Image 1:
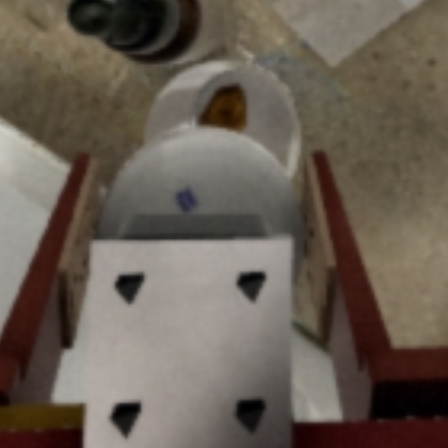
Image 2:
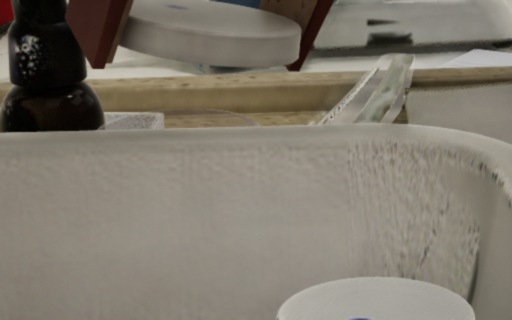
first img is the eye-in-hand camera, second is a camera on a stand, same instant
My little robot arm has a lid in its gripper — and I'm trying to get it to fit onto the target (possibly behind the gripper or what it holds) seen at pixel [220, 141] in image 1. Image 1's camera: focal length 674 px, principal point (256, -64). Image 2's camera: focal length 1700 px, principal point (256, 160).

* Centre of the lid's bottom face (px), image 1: (201, 230)
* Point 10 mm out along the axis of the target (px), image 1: (215, 146)
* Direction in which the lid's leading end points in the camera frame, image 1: [-0.06, 0.12, 0.99]
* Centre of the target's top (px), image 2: (177, 131)
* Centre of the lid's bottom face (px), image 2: (202, 45)
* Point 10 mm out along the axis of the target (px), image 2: (175, 99)
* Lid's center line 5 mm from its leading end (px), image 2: (204, 28)
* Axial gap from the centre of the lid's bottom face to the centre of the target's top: 29.8 mm
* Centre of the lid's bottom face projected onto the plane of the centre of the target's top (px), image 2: (206, 147)
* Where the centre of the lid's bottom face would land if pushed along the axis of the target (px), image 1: (219, 202)
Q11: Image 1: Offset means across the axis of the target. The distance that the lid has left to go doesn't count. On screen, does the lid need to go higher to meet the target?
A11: Yes
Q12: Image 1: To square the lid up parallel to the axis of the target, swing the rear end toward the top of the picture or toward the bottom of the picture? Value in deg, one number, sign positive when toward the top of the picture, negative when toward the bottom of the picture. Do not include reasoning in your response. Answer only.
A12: 1
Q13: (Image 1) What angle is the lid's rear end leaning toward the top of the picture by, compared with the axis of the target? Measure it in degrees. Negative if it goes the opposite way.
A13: -1
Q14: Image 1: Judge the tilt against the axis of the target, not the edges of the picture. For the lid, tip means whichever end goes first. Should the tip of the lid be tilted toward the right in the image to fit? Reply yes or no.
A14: yes
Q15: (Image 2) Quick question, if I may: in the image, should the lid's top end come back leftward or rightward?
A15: It should come back 9° leftward.
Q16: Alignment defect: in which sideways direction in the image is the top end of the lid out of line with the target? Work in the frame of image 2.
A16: Right
